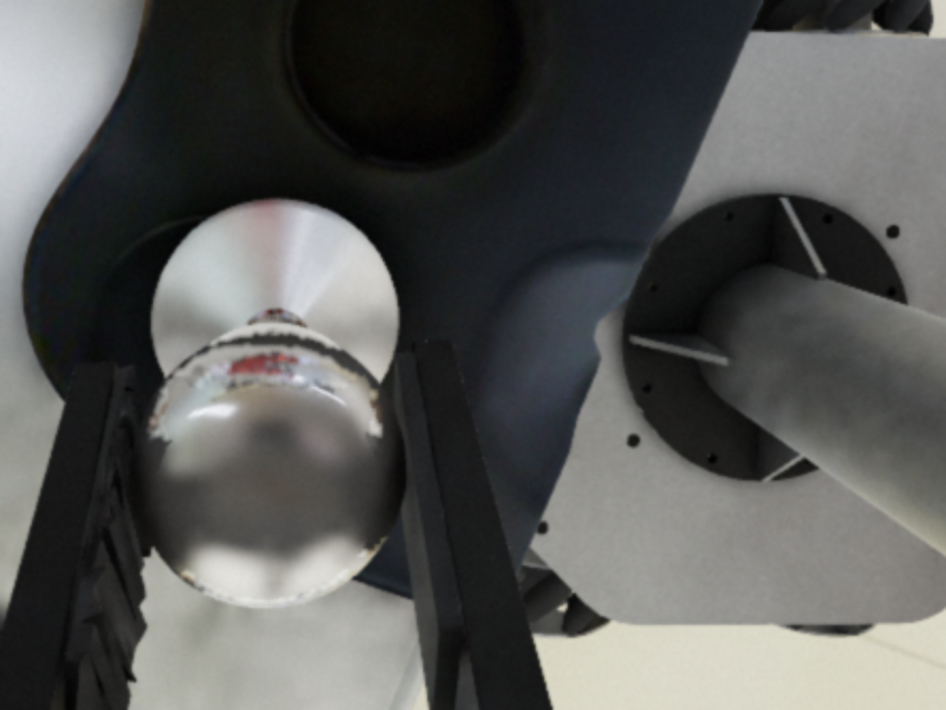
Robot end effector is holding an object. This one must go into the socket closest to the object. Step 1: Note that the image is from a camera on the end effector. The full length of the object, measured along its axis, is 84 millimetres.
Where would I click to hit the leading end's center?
x=276, y=316
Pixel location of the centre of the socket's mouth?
x=215, y=345
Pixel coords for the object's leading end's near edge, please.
x=299, y=200
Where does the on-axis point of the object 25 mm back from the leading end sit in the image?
x=274, y=354
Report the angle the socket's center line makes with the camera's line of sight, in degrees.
17
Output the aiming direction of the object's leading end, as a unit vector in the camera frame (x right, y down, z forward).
[-0.06, -0.15, 0.99]
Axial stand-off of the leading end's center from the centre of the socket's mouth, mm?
11 mm
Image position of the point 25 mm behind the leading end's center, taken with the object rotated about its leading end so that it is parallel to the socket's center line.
x=274, y=346
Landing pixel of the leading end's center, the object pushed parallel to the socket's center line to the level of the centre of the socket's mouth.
x=277, y=305
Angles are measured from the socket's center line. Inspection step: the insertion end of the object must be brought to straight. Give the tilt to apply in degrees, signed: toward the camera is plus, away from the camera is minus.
-4°
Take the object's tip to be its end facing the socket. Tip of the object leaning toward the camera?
Yes
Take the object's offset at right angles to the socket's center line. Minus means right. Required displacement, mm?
13 mm
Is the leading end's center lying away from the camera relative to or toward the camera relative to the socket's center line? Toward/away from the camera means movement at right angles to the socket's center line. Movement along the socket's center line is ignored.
toward
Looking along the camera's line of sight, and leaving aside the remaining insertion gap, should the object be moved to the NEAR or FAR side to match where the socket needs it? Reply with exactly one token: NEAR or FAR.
FAR
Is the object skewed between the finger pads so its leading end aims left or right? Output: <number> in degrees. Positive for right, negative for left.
-1
